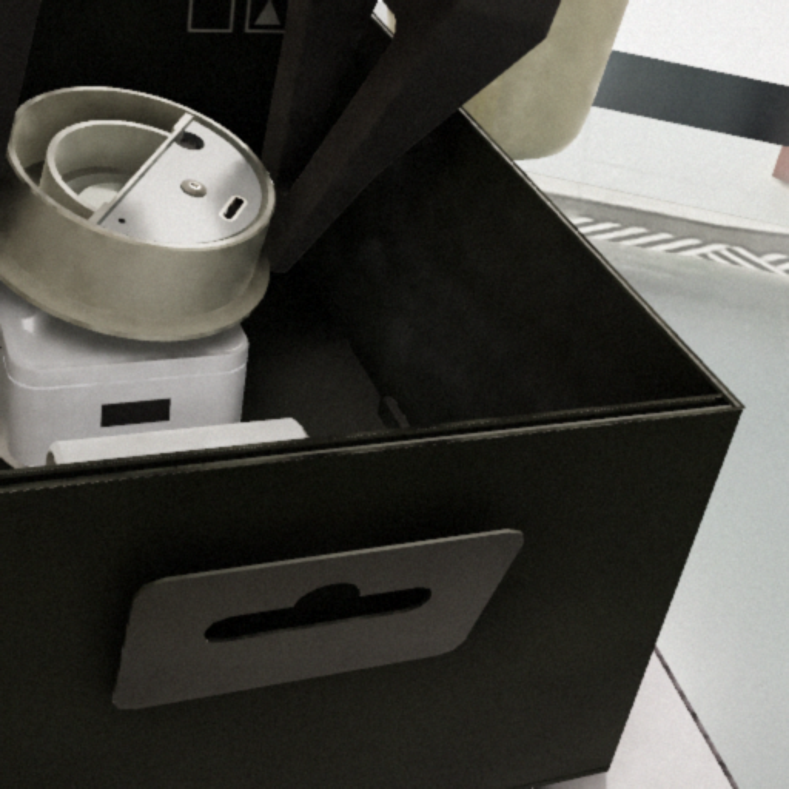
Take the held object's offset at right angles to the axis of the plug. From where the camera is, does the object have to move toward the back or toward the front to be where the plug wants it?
back
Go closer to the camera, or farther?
Farther.
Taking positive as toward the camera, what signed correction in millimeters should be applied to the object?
-1.7 mm
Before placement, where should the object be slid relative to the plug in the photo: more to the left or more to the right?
It should be slid more to the left.
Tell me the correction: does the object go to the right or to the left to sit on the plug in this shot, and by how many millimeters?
To the left, 2.3 millimeters
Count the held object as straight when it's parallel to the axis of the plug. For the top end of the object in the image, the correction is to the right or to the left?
left
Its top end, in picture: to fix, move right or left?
left
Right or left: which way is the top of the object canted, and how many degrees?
Right, 10 degrees
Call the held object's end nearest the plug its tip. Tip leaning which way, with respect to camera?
Away from the camera.
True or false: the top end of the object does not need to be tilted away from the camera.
False
